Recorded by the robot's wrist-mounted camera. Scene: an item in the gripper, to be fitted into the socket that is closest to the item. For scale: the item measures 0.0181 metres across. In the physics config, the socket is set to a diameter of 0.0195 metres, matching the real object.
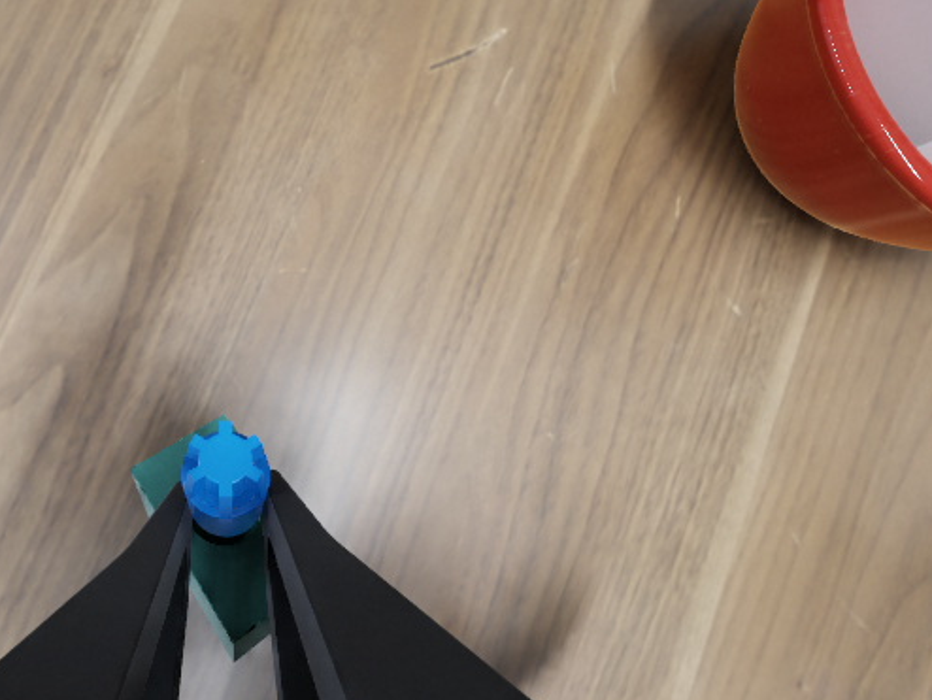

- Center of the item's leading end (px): [226, 498]
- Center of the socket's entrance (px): [224, 507]
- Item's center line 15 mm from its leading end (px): [225, 479]
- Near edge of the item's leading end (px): [227, 537]
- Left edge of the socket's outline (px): [187, 508]
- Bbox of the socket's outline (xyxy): [187, 472, 261, 545]
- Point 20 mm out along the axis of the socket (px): [223, 475]
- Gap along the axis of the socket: 12.9 mm
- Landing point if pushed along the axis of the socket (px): [226, 517]
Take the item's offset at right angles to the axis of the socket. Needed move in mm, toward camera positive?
-2.6 mm
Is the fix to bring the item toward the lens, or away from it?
Away from the lens, 2.6 mm.
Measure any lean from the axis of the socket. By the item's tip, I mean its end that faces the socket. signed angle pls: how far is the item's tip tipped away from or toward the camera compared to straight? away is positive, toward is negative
+7°
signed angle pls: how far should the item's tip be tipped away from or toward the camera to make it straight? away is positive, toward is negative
-7°
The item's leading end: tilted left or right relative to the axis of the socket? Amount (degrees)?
0°
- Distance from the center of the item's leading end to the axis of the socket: 2.6 mm
